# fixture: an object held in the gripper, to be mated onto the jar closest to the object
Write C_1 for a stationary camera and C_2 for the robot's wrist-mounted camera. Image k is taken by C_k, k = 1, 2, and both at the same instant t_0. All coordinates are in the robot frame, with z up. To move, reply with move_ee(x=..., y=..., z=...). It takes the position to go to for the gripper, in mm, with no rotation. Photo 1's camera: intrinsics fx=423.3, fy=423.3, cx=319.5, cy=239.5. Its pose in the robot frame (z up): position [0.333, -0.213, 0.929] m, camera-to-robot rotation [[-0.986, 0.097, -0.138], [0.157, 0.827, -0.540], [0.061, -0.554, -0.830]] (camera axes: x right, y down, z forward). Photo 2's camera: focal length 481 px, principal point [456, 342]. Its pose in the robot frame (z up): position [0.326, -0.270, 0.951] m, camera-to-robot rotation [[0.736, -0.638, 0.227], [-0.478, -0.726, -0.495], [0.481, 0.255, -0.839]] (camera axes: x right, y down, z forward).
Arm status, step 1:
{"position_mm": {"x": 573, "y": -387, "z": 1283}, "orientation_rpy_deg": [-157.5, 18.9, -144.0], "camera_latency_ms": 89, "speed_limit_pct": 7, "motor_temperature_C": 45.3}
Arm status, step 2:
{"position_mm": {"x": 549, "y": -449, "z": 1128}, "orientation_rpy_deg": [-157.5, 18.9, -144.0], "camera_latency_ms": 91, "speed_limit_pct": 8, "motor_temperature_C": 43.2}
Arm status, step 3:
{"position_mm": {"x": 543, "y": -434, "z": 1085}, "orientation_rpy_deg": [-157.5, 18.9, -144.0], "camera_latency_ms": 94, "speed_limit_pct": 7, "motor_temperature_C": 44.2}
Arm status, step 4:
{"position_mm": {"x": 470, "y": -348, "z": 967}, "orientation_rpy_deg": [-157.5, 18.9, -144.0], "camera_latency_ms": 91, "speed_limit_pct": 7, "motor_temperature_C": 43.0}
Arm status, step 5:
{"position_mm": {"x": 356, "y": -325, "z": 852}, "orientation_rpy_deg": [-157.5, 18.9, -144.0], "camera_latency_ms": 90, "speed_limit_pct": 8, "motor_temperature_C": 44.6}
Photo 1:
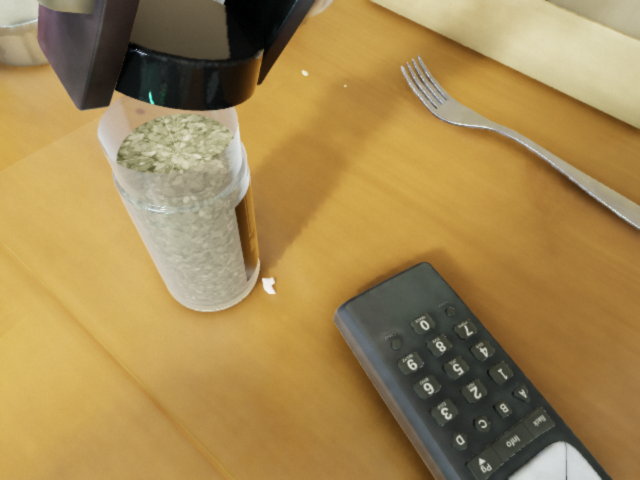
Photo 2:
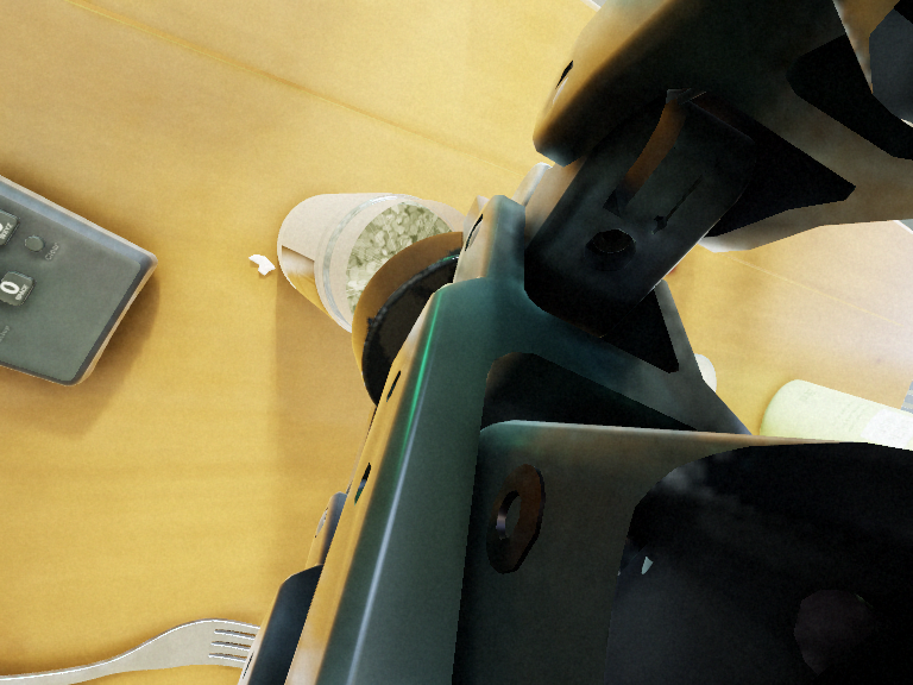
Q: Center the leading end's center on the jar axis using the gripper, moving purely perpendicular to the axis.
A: move_ee(x=360, y=-318, z=852)

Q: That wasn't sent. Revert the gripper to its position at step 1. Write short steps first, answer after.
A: Now at {"x": 356, "y": -325, "z": 852}
Move by {"x": 217, "y": -62, "z": 431}
x: 356 + 217 = 573
y: -325 - 62 = -387
z: 852 + 431 = 1283
Answer: move_ee(x=573, y=-387, z=1283)
